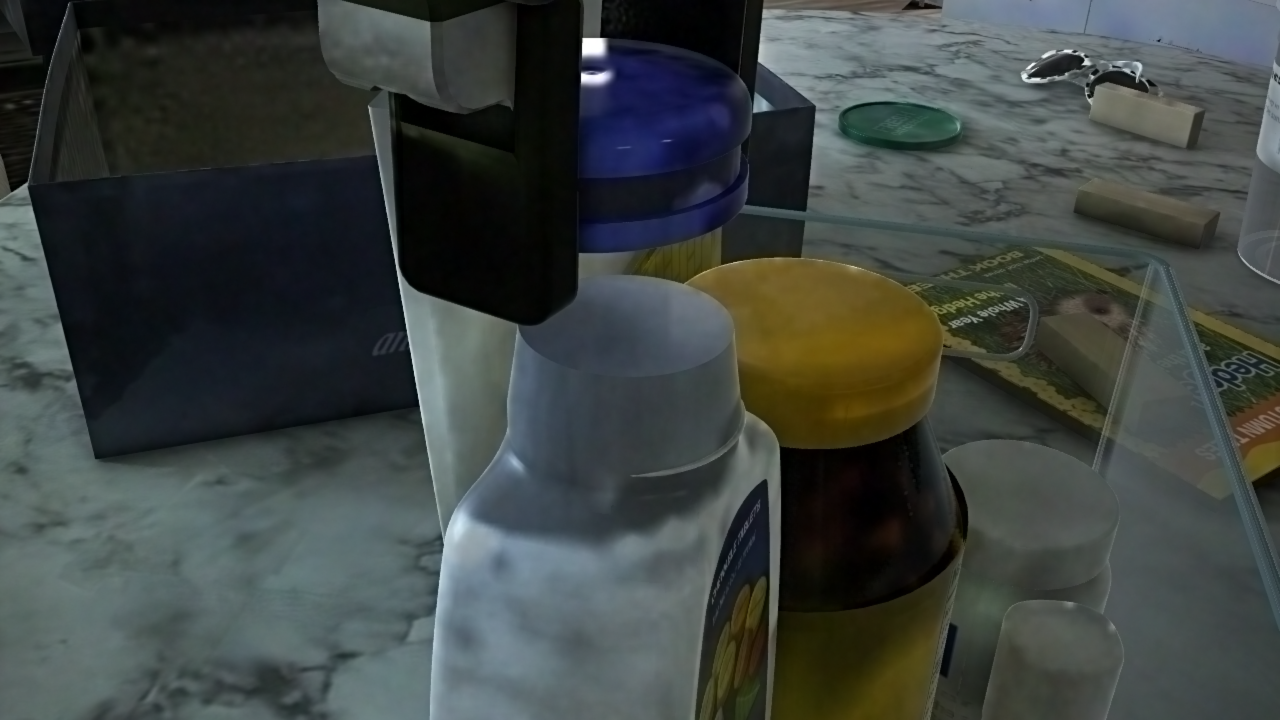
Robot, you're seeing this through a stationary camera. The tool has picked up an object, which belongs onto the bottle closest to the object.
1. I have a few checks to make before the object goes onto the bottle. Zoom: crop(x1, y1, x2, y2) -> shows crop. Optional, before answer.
crop(380, 0, 910, 530)
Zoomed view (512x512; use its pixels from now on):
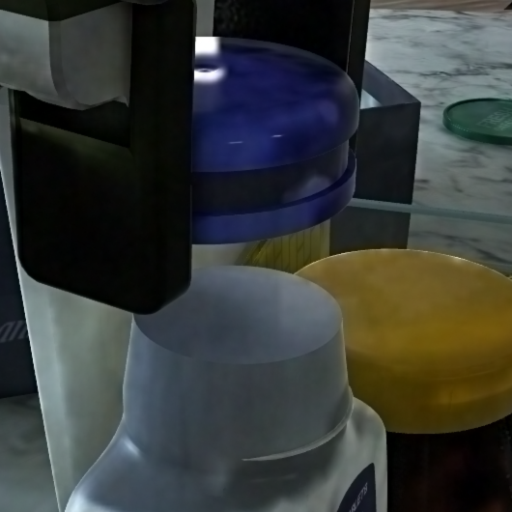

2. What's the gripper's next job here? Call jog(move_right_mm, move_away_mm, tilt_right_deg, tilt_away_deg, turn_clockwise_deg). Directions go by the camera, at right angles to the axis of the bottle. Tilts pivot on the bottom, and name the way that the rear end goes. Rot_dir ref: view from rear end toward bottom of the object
jog(4.8, 2.8, 1, -1, 0)

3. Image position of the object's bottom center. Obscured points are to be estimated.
(205, 183)

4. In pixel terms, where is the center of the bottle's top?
(237, 309)

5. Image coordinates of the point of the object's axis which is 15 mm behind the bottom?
(204, 73)

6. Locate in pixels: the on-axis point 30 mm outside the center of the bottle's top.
(241, 110)

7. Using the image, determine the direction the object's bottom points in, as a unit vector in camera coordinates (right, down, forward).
[-0.01, 0.87, 0.49]

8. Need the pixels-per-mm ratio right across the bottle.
6.9

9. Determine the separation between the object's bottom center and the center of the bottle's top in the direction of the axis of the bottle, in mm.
20.7 mm

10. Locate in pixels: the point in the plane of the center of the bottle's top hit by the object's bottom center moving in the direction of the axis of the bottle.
(204, 318)
